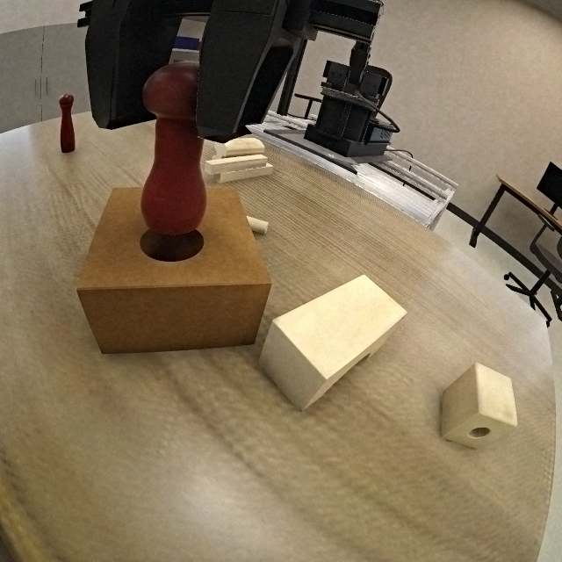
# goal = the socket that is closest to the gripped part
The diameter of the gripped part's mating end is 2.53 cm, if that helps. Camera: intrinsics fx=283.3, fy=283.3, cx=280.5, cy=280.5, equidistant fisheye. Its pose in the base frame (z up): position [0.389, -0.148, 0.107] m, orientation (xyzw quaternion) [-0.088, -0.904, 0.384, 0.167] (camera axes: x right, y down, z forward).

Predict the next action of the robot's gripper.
Move the gripped part 1.9 mm nearer to the camera. Then guide it straight in.

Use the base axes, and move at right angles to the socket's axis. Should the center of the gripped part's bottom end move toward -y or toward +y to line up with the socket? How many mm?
+y, 1.9 mm

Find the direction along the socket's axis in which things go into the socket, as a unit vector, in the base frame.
[0.00, 0.00, -1.00]

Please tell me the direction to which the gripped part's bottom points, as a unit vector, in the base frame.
[0.02, 0.00, -1.00]

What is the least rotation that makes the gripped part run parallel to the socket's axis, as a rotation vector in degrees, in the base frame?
[0, 1, 0]
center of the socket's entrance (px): [171, 240]
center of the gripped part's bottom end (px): [172, 218]
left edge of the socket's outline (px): [139, 241]
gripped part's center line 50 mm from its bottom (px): [187, 85]
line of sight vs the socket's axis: 54°
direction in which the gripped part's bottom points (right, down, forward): [-0.26, 0.72, 0.64]
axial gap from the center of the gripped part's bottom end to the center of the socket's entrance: 9.1 mm
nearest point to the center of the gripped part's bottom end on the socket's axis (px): [172, 221]
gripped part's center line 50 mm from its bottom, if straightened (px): [184, 85]
